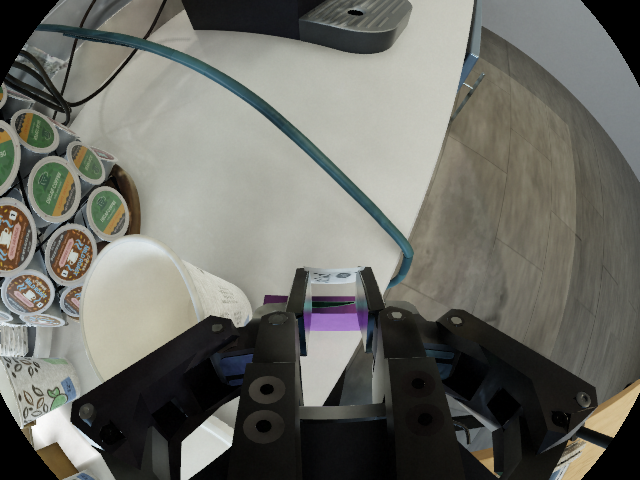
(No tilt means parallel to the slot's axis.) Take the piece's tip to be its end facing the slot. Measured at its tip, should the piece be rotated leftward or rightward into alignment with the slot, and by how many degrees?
Rightward, 2°
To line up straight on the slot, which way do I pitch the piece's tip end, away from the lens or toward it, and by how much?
Toward the lens, 24°
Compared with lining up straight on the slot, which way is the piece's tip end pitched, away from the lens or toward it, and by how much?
Away from the lens, 24°
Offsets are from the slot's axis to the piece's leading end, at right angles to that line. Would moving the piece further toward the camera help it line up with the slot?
Yes
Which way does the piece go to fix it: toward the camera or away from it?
Toward the camera, 11.9 mm.
